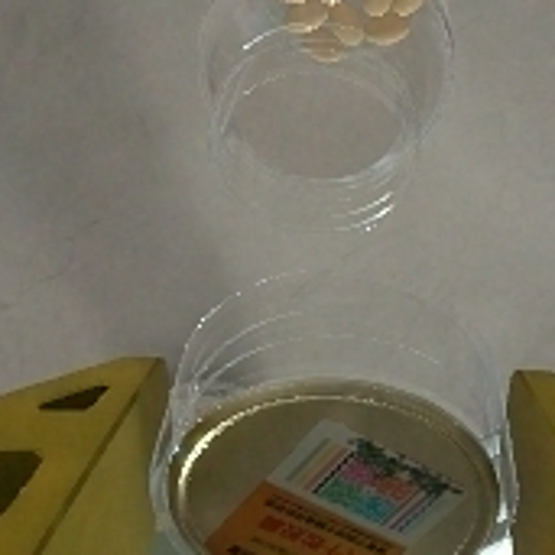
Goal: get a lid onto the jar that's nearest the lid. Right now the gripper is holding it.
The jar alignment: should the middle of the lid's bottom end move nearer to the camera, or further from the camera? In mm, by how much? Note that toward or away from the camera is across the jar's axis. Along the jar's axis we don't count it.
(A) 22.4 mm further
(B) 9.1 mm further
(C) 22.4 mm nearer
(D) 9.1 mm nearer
D
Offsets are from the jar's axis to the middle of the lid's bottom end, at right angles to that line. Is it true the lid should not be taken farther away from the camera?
Yes
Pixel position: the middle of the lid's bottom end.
(338, 395)
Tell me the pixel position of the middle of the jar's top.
(311, 158)
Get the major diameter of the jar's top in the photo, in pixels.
212
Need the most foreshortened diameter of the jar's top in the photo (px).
178
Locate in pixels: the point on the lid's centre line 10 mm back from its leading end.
(334, 466)
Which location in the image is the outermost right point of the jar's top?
(417, 168)
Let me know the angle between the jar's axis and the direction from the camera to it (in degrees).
32.4
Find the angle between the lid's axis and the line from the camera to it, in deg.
46.8
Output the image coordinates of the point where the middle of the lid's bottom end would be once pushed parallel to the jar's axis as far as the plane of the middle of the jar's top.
(350, 209)
